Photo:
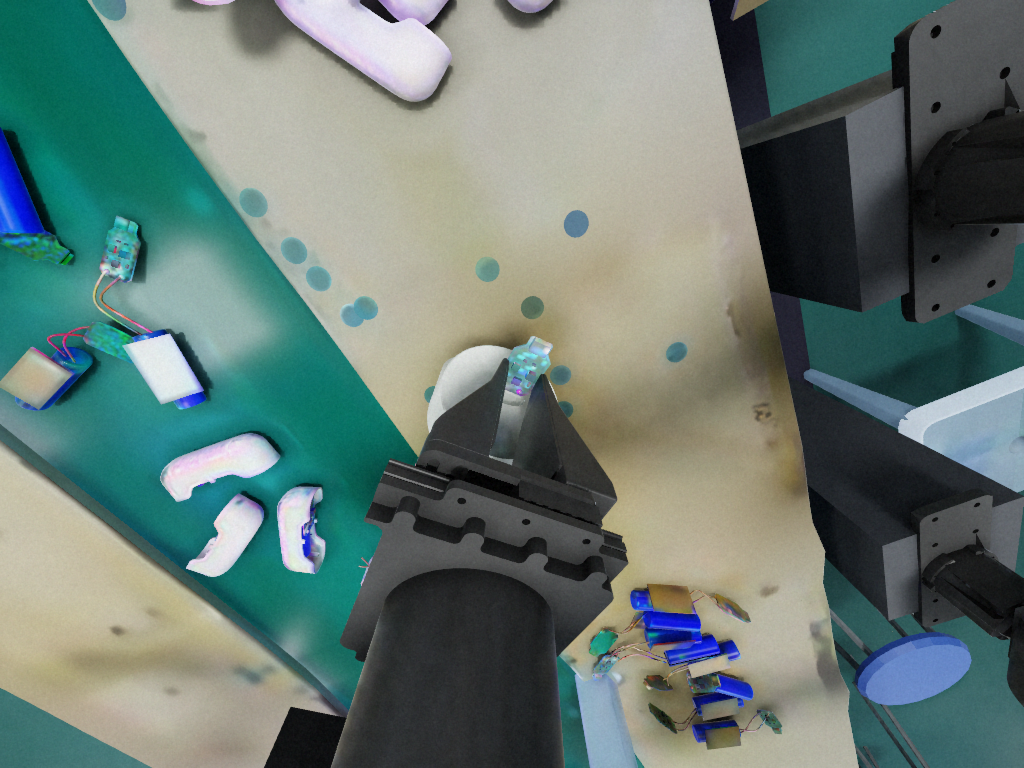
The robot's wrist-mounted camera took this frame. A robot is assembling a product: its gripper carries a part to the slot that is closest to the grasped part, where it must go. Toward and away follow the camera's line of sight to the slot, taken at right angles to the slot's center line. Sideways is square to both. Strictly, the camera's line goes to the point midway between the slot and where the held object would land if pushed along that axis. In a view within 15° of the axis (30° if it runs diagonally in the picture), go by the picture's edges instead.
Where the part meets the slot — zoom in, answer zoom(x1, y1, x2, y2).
zoom(460, 310, 570, 420)
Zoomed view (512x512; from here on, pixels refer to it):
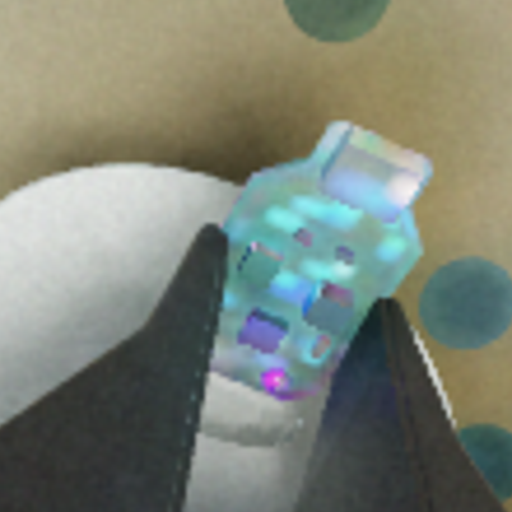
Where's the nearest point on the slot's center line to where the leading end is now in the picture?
(225, 379)
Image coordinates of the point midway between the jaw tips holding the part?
(286, 307)
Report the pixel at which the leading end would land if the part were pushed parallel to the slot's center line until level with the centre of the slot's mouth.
(205, 406)
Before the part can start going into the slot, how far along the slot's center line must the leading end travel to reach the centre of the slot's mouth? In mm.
7 mm
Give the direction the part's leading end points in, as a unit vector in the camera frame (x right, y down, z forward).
[-0.41, 0.62, 0.67]
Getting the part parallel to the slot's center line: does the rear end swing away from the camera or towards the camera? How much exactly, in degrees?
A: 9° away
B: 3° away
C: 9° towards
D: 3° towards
C
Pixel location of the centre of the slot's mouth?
(202, 406)
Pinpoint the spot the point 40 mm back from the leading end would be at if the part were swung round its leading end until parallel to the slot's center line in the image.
(381, 190)
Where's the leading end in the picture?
(228, 378)
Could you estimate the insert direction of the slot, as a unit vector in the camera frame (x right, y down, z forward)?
[-0.39, 0.49, 0.78]
